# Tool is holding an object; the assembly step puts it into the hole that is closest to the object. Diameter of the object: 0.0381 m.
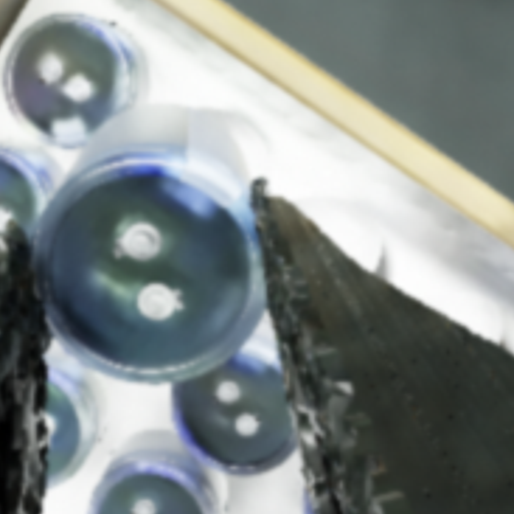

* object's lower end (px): [162, 187]
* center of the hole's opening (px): [204, 173]
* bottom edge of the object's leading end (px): [163, 271]
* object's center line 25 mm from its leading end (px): [157, 223]
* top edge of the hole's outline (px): [204, 106]
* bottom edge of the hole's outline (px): [204, 239]
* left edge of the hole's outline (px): [139, 172]
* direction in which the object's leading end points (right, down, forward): [0.05, -0.19, 0.98]
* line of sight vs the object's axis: 16°
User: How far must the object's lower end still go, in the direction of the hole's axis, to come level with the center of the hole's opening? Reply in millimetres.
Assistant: Can't tell exactly when looking along the axis: roughly 42 to 65 mm. A look from the side would help.
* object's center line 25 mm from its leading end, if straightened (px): [138, 204]
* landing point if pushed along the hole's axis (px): [199, 162]
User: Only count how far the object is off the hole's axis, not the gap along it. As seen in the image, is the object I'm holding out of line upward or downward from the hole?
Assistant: upward
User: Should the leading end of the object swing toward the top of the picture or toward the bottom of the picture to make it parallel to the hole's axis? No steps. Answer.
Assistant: down
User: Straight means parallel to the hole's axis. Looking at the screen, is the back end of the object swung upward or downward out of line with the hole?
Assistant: downward
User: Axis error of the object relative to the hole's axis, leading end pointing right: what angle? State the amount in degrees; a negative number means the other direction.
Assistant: -8
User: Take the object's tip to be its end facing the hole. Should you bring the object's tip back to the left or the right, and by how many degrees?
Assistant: The right, 8°
